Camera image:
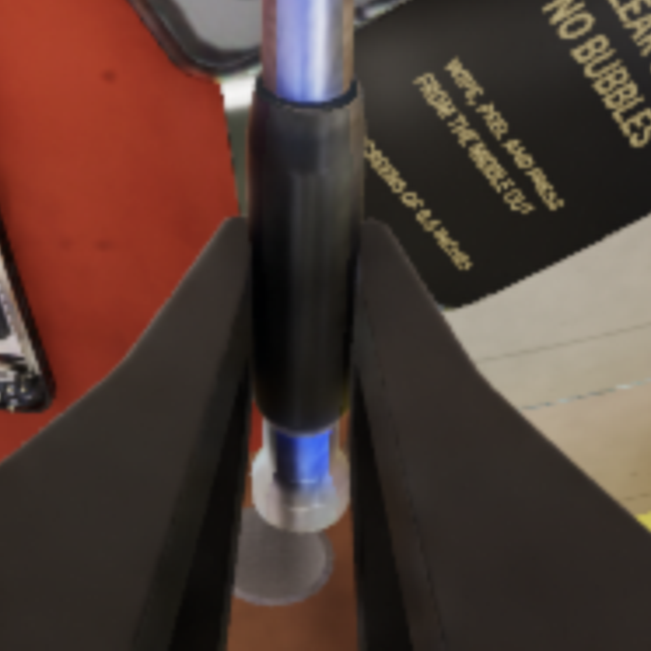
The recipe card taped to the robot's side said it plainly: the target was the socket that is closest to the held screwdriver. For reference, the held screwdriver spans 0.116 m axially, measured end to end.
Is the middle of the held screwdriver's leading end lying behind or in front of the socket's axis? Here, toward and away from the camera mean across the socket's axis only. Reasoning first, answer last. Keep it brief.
Leading end at (300, 497), socket at (270, 554)
Gap along the axis ≈ 27.3 mm
Pushed straight in, it lands at (290, 586)
Its miss has a component of 29.7 px toward the viewer
Scale that way ≈ 5.42 px/mm
Offset = 29.7 / 5.42 = 5.5 mm
=> In front

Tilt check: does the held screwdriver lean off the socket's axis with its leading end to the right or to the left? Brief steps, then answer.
Leading end at (300, 497)
50 mm back along its center line: (303, 227)
If it were straight, that would be at (330, 232)
The difference has a component of 27.5 px to the left
At about 10.21 px/mm, that's 27.5 / 10.21 = 2.7 mm
Its rear end leans asin(2.7 / 50) = 3° that way, so its leading end points to the right
=> Right

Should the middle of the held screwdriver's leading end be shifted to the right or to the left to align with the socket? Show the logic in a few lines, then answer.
Leading end at (300, 497), socket at (270, 554)
Gap along the axis ≈ 27.3 mm
Pushed straight in, it lands at (290, 586)
Its miss has a component of 22.9 px to the right
Scale that way ≈ 6.73 px/mm
Offset = 22.9 / 6.73 = 3.4 mm
=> Left
